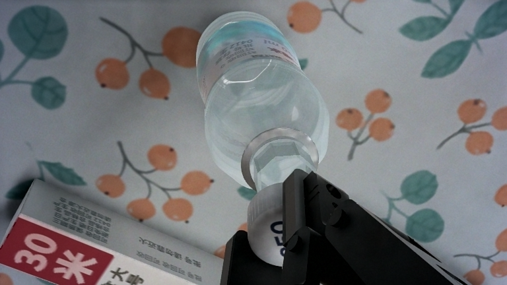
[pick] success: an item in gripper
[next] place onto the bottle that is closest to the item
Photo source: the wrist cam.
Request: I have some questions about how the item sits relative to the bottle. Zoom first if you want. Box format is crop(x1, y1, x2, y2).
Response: crop(220, 130, 370, 280)
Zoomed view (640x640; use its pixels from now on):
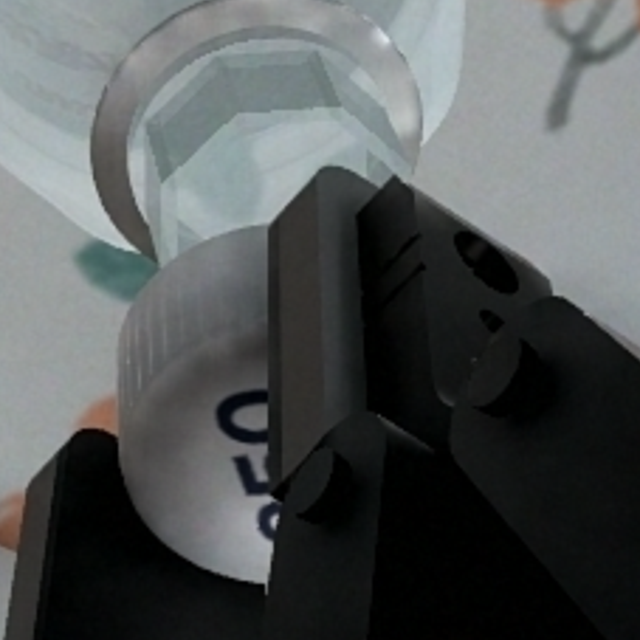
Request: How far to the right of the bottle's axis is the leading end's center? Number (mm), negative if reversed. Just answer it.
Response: -4.4
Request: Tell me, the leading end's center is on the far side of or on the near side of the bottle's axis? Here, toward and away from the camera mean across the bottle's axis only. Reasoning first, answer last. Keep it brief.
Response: Leading end at (279, 357), bottle at (285, 221)
Gap along the axis ≈ 5.7 mm
Pushed straight on, it lands at (268, 322)
Its miss has a component of 90.4 px to the far side
Scale that way ≈ 9.04 px/mm
Offset = 90.4 / 9.04 = 10.0 mm
Answer: Far side
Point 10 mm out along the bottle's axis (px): (307, 281)
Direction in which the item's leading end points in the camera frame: [-0.03, -0.49, 0.87]
